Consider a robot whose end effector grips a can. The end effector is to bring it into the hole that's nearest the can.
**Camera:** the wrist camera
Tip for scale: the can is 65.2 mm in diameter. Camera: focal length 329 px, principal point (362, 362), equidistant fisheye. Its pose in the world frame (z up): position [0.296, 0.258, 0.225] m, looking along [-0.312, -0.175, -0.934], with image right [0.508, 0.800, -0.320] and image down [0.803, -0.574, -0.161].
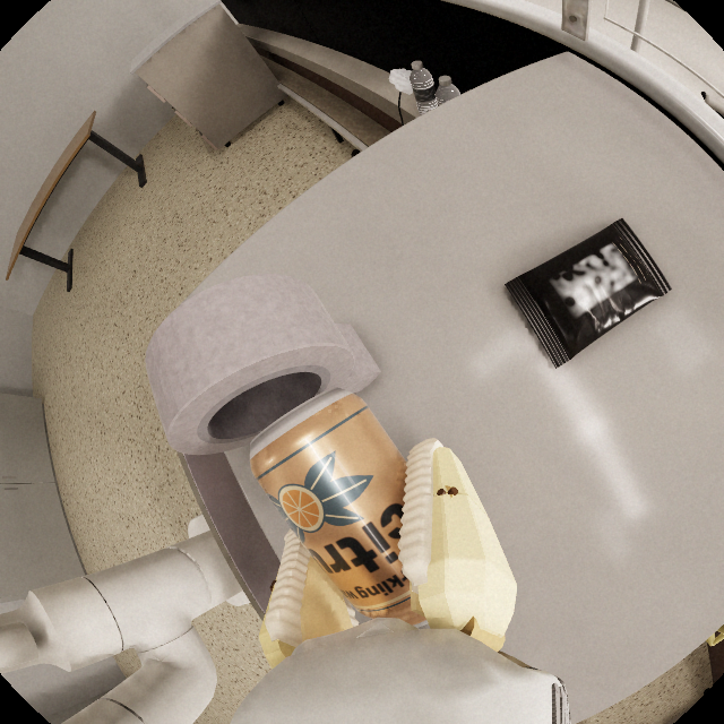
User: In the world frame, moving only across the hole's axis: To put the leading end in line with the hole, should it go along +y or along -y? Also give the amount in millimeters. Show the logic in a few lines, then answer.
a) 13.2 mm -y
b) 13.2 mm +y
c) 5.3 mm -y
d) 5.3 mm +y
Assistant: Move right ≈ -11.2 mm, along [0.00, 0.88, -0.47]
Move to the far side ≈ 7.1 mm, along [0.00, -0.47, -0.88]
y: -11.2 × 0.88 + 7.1 × -0.47 = -13.2 mm
So: a
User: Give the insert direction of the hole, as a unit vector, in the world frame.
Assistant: [-1.00, 0.00, 0.00]
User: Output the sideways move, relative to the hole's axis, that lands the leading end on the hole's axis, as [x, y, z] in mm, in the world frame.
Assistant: [0.0, -13.3, -1.0]
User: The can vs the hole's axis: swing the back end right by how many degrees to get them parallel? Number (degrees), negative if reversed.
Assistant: -5
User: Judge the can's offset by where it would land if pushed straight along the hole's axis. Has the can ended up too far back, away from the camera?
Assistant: No
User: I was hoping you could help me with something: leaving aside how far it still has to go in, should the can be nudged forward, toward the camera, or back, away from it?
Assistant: back
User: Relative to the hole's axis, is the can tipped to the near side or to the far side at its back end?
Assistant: far side
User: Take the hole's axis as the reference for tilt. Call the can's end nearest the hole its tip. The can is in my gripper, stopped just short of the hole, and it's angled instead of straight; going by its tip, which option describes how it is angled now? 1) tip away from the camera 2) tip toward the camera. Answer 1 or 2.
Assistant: 2
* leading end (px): (294, 416)
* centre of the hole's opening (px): (266, 408)
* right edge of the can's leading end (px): (339, 387)
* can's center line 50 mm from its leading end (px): (352, 500)
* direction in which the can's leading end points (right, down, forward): [-0.57, -0.81, 0.14]
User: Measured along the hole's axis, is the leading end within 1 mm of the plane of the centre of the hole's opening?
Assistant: no
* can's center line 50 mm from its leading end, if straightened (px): (345, 506)
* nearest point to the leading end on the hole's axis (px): (276, 429)
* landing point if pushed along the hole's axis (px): (283, 394)
